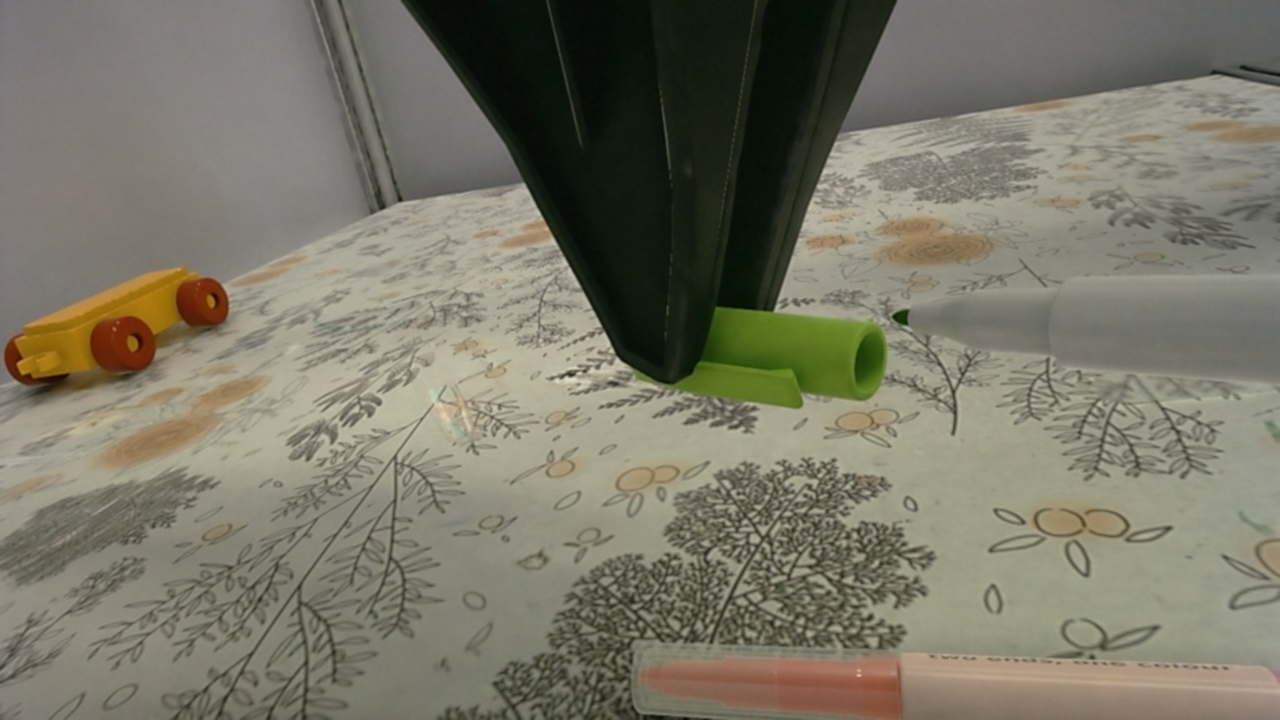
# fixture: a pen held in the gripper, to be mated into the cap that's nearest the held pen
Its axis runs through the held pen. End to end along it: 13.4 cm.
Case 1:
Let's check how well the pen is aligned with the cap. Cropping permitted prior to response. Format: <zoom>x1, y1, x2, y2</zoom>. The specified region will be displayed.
<zoom>770, 100, 1170, 500</zoom>
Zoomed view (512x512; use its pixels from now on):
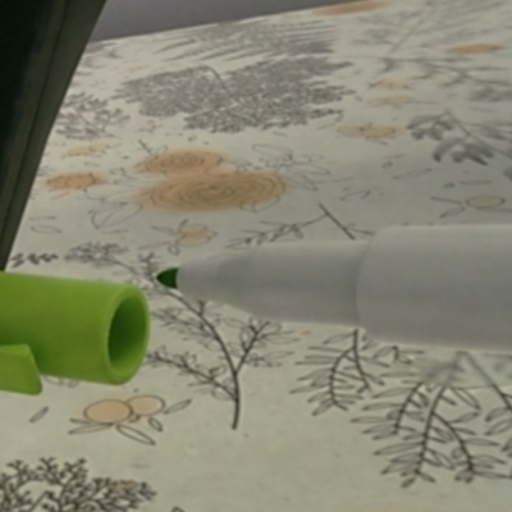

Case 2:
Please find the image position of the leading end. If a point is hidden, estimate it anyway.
(156, 277)

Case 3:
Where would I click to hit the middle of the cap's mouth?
(126, 335)

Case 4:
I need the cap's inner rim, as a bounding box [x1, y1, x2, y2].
[108, 296, 144, 373]

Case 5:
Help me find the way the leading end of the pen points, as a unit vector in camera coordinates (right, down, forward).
[-0.59, -0.07, 0.80]

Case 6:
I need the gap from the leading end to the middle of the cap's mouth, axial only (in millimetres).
3 mm

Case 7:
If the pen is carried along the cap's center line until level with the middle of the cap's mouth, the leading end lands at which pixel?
(130, 275)

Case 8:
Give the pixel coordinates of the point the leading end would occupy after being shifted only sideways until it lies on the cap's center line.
(152, 338)

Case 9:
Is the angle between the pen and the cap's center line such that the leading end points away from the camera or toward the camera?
away

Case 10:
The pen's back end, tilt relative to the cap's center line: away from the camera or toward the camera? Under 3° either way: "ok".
toward

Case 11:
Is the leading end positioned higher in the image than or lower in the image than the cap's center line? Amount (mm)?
higher, 6 mm

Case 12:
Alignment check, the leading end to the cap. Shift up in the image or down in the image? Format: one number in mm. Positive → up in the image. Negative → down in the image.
-6

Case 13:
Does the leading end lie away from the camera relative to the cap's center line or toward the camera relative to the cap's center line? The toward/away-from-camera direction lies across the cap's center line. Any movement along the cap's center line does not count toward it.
toward

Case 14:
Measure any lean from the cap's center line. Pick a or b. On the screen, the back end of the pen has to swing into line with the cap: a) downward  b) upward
a

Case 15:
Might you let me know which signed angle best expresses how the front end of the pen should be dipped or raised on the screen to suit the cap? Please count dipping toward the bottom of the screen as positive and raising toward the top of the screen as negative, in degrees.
-2°
